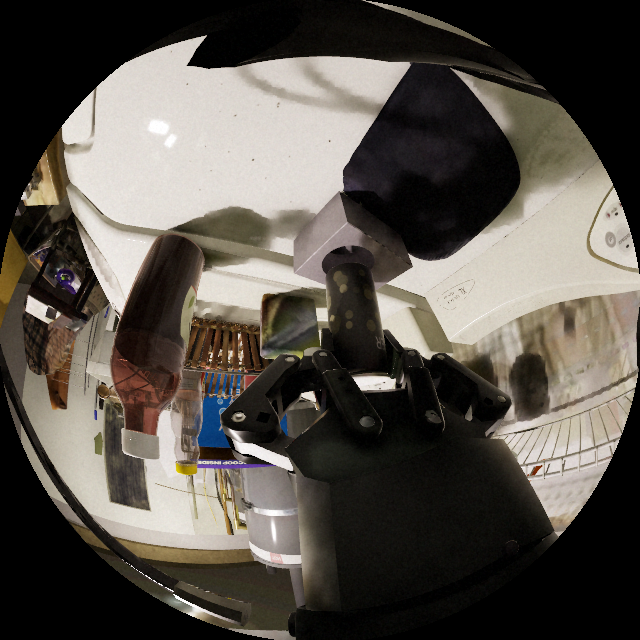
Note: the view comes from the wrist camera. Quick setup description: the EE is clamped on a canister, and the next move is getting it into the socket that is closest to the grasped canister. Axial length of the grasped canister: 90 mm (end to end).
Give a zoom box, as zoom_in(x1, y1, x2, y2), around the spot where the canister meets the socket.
zoom_in(260, 240, 480, 460)
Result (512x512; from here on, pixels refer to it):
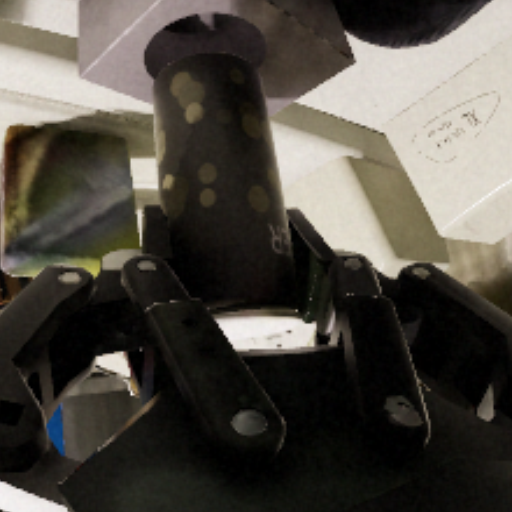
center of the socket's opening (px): [205, 56]
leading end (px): [206, 83]
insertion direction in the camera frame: [-0.08, -0.90, 0.43]
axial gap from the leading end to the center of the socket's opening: 7.1 mm
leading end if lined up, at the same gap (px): [208, 71]
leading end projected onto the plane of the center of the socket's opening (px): [203, 68]
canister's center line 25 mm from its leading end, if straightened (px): [216, 141]
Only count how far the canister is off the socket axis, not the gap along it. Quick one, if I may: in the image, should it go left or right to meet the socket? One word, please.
right
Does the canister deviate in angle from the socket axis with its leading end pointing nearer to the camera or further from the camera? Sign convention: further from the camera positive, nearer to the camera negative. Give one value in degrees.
-1
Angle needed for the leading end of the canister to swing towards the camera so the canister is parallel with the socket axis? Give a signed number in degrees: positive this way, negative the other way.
-1
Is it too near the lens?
No
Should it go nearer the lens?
Yes
